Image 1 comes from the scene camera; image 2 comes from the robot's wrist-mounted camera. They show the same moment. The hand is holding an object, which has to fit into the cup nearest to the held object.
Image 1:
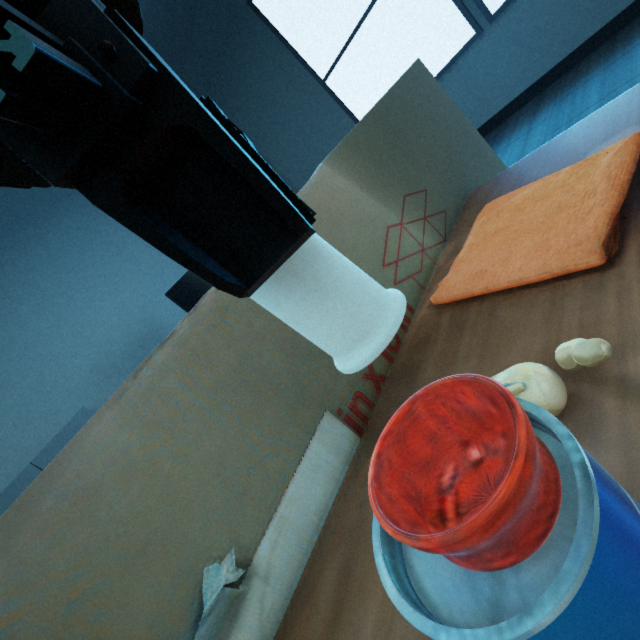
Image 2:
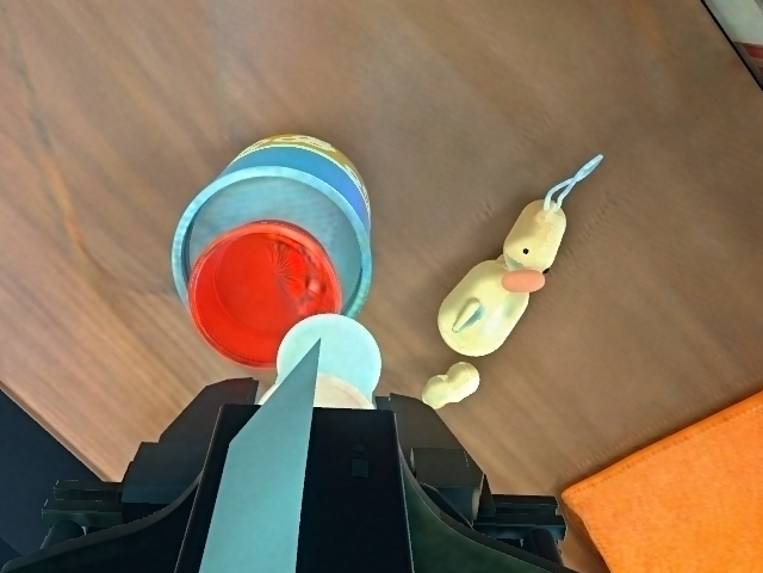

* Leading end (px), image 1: (371, 332)
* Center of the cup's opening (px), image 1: (432, 445)
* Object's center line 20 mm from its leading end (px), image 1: (318, 292)
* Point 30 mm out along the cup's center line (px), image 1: (351, 377)
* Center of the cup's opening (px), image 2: (264, 300)
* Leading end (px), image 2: (329, 362)
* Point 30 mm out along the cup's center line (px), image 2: (250, 336)
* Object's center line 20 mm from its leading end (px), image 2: (324, 388)
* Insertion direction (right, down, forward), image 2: [-0.01, -0.32, 0.95]
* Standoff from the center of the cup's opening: 26 mm
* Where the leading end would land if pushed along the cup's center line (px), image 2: (333, 329)
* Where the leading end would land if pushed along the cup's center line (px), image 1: (428, 384)

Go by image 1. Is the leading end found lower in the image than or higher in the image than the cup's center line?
Higher

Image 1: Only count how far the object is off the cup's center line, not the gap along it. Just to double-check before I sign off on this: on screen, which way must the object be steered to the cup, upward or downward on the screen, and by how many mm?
Downward, 12 mm

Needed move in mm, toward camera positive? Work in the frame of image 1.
20 mm

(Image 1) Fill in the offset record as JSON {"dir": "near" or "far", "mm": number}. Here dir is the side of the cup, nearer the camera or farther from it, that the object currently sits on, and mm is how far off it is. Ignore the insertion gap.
{"dir": "far", "mm": 20}

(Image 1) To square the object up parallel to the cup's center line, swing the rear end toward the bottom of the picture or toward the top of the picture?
Up
